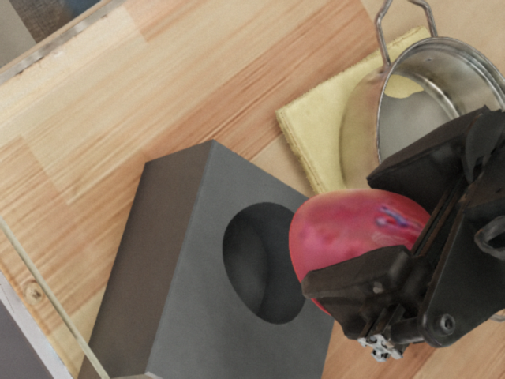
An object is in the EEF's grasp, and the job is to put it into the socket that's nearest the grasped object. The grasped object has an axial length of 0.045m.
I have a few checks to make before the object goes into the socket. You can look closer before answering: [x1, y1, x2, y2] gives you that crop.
[200, 99, 480, 379]
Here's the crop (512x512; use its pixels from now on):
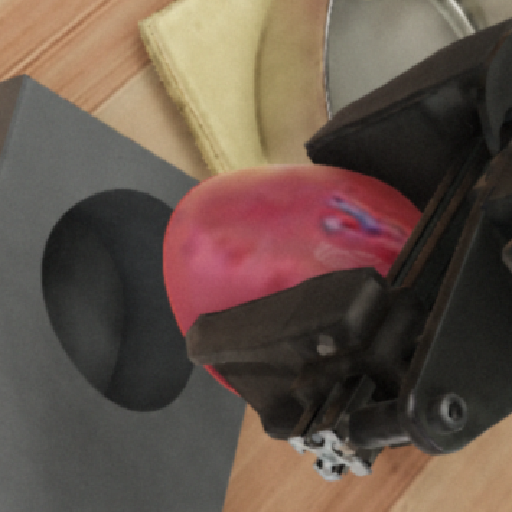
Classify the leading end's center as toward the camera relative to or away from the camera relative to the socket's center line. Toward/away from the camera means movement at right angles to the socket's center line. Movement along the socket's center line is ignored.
Away
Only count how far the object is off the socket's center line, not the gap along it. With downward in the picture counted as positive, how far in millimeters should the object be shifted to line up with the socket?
-2.2 mm
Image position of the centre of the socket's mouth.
(130, 298)
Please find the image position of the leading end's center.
(248, 284)
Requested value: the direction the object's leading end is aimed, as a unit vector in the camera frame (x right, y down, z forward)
[-0.64, 0.16, 0.75]
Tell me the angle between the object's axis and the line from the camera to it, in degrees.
45
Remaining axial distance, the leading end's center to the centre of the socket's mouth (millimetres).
31.7 mm
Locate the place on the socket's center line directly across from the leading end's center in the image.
(241, 274)
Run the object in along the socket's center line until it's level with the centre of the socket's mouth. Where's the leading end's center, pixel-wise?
(136, 308)
